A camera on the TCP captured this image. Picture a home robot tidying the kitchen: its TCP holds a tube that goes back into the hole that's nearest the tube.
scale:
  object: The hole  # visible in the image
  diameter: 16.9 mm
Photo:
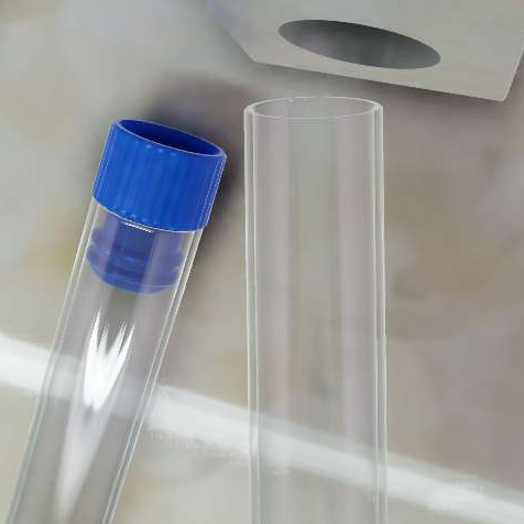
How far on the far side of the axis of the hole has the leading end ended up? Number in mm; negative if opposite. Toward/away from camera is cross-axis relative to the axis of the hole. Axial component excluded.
+6.0
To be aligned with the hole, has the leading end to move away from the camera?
no
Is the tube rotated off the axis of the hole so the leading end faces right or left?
left
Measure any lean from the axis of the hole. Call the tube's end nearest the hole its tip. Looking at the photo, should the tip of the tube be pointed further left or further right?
It should be pointed further right.
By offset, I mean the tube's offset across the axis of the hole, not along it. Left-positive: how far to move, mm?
-3.5 mm
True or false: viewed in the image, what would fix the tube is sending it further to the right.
True
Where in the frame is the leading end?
(312, 108)
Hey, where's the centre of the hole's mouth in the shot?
(358, 46)
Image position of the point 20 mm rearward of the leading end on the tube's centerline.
(315, 290)
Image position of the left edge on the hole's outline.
(278, 30)
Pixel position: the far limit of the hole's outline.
(353, 63)
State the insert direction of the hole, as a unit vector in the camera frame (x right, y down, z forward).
[0.20, -0.98, 0.02]
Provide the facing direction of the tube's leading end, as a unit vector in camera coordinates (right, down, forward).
[-0.01, -1.00, 0.03]
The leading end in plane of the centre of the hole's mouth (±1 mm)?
no
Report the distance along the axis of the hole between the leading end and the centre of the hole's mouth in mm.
6.3 mm
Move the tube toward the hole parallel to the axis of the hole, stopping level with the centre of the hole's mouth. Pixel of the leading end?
(324, 52)
